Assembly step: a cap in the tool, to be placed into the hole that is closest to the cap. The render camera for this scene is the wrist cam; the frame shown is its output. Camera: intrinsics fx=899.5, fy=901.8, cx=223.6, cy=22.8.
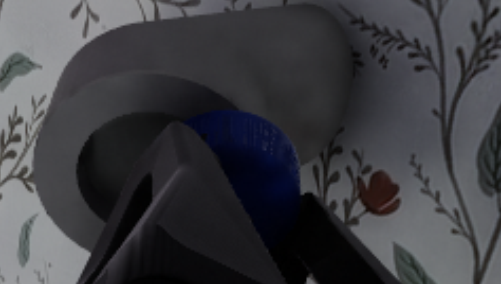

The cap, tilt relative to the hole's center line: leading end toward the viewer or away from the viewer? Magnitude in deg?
toward, 4°
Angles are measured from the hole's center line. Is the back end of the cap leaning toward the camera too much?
No
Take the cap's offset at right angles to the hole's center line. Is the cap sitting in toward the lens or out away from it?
in
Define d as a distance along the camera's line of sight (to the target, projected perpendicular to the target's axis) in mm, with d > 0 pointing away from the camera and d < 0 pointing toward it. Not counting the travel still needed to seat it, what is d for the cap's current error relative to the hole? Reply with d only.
-5
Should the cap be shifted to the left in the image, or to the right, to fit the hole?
It should be shifted to the left.
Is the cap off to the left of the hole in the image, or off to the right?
It's off to the right.
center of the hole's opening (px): (151, 176)
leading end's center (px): (226, 169)
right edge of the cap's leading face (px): (298, 174)
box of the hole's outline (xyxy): [76, 112, 226, 237]
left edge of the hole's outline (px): (76, 170)
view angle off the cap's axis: 38°
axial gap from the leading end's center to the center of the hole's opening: 2 mm
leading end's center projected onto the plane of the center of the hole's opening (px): (227, 164)
